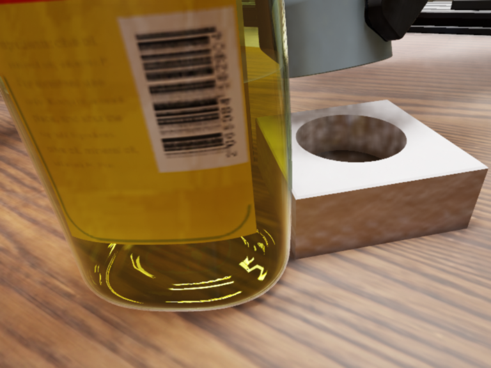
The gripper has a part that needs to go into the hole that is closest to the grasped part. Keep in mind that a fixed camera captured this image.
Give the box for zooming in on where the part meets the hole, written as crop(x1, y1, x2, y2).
crop(221, 0, 491, 270)
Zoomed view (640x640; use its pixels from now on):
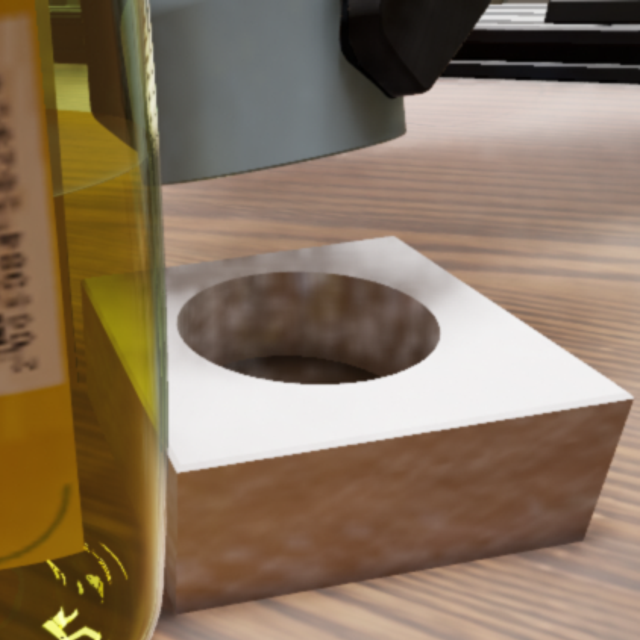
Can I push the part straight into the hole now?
Not yet. Tilt the part's tail end 11° right and 12° closer to the camera, pivoting on its lower end. Move the part 6.5 mm right. Then guide it straight in.
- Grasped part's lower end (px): [268, 159]
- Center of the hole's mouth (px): [303, 321]
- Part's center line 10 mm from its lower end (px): [259, 80]
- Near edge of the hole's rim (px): [301, 384]
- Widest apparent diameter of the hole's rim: 264 px
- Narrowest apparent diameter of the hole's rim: 112 px
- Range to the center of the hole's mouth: 12.9 cm
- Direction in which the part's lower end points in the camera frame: [0.20, 0.92, 0.32]
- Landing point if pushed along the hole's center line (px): [258, 319]
